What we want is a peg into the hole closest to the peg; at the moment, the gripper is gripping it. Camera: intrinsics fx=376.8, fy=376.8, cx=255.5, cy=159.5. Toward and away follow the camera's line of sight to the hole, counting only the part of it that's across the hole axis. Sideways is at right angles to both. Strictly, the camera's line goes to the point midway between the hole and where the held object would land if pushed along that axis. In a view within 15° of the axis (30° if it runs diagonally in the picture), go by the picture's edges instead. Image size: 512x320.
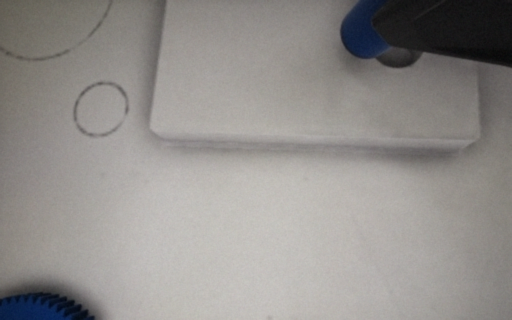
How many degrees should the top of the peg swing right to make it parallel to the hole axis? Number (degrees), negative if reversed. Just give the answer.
-17
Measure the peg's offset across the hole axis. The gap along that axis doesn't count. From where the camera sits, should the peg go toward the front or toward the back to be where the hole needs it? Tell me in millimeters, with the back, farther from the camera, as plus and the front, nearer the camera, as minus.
+5.6 mm
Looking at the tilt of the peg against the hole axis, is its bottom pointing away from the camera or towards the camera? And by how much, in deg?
away, 8 degrees
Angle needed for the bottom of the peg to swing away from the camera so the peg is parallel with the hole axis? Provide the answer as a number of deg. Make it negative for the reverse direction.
-8
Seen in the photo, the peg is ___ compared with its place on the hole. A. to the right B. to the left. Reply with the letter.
B
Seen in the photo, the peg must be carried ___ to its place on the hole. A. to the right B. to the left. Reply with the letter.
A
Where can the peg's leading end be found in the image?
(365, 33)
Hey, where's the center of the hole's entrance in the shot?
(397, 43)
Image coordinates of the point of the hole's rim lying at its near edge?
(389, 66)
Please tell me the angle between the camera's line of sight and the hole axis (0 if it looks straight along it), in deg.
31 degrees
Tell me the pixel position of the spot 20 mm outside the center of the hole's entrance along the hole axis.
(413, 6)
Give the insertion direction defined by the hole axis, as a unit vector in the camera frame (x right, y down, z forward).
[0.14, 0.22, 0.97]
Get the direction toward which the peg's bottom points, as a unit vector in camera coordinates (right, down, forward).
[-0.09, 0.00, 1.00]
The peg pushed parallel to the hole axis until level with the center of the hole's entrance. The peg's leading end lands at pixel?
(361, 50)
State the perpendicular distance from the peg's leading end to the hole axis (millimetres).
11.7 mm
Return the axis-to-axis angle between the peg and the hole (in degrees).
18 degrees
